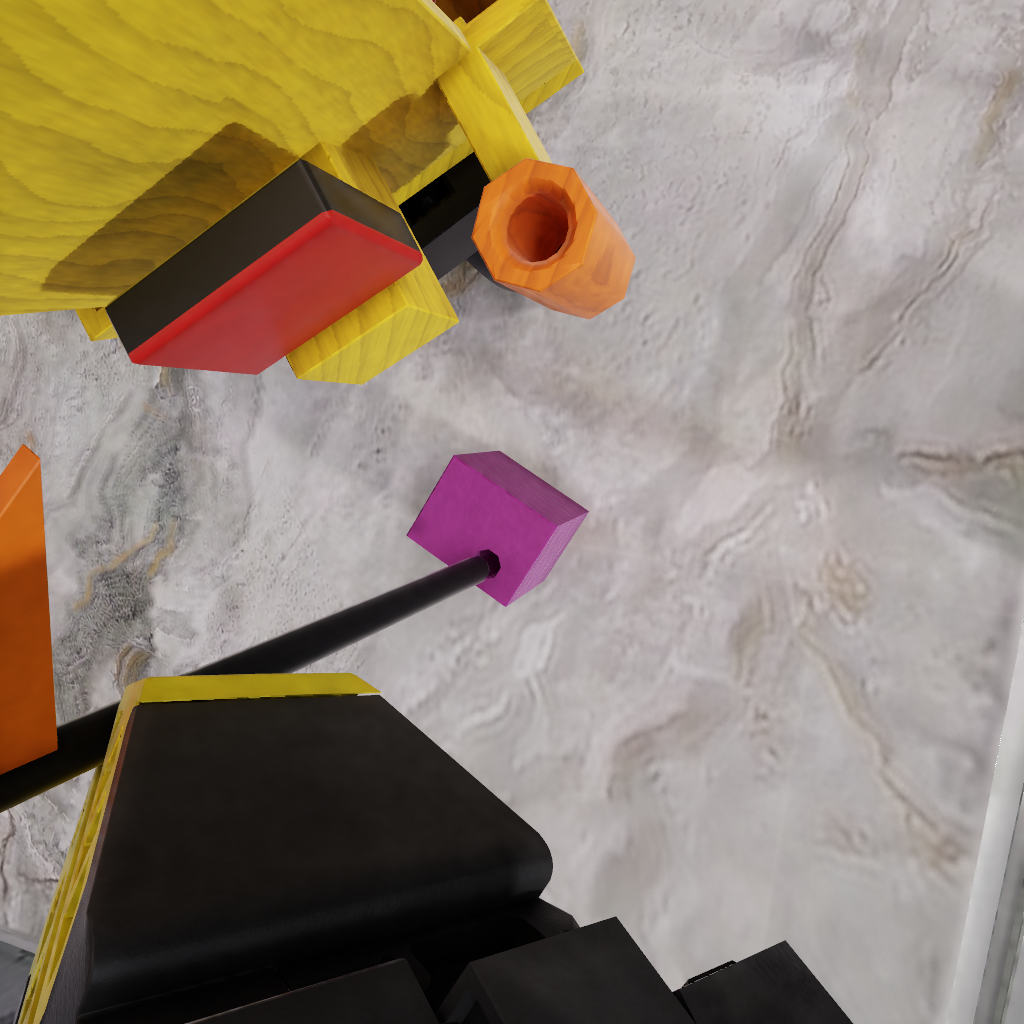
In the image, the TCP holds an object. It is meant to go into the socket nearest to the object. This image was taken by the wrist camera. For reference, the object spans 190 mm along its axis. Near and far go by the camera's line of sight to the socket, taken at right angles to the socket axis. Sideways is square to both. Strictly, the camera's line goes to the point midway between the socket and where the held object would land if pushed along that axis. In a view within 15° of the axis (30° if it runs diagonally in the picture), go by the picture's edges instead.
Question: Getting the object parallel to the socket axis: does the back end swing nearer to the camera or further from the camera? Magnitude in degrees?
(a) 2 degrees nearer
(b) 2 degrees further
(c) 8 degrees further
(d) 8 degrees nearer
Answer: d

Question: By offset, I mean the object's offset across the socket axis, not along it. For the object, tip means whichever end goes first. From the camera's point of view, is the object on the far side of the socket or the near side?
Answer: The near side

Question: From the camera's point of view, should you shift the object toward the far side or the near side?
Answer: The far side

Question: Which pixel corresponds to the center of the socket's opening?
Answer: [486, 564]

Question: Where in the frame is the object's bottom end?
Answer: [479, 568]

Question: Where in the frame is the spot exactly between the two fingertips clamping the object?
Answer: [152, 704]

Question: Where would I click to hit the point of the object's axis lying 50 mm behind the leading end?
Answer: [392, 606]

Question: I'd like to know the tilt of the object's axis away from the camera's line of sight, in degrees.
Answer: 29 degrees

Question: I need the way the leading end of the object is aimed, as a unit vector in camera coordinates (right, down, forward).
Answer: [0.41, -0.14, 0.90]

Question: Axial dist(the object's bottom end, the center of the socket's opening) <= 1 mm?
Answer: No

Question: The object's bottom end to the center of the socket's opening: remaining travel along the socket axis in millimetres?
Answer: 11.1 mm

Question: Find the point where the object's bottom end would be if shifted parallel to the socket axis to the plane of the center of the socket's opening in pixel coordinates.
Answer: [490, 562]

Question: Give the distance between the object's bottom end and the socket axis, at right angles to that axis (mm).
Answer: 1.8 mm
